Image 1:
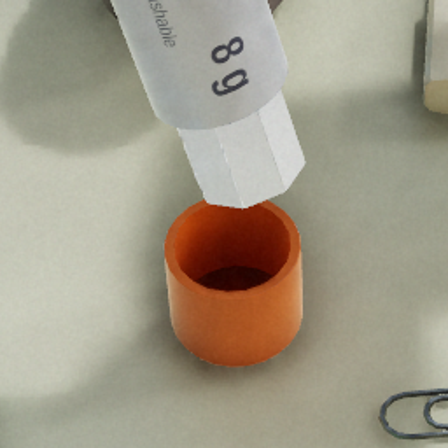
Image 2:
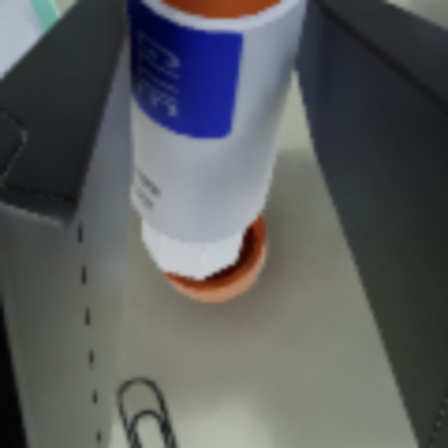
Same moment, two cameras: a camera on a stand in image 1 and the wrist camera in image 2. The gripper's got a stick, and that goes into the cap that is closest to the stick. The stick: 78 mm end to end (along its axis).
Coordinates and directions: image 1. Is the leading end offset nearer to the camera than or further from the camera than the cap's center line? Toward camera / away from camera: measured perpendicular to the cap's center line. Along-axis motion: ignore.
Nearer
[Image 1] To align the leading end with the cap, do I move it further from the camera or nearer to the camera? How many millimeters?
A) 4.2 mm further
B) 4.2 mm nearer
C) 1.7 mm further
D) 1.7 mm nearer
C
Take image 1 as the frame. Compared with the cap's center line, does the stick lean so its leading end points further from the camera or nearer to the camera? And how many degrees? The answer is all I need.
11 deg nearer
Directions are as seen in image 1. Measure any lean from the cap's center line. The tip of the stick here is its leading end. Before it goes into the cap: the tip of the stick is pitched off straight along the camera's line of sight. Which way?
Toward the lens
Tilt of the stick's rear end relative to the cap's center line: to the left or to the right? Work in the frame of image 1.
Left
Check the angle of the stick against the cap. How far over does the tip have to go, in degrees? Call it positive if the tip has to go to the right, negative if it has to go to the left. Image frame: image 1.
-13°
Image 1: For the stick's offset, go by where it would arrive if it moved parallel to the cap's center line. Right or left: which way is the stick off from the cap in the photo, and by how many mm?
Right, 3.4 mm
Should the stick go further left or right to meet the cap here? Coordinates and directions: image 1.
left
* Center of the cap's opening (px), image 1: (232, 245)
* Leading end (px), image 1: (250, 171)
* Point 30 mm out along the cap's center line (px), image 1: (224, 116)
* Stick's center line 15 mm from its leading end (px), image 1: (222, 93)
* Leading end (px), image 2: (193, 233)
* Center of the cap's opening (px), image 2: (206, 233)
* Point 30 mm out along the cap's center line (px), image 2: (192, 196)
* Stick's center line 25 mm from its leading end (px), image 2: (201, 153)
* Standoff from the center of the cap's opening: 19.4 mm
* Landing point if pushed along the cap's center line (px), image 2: (202, 253)
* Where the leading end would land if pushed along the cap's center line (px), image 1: (254, 252)
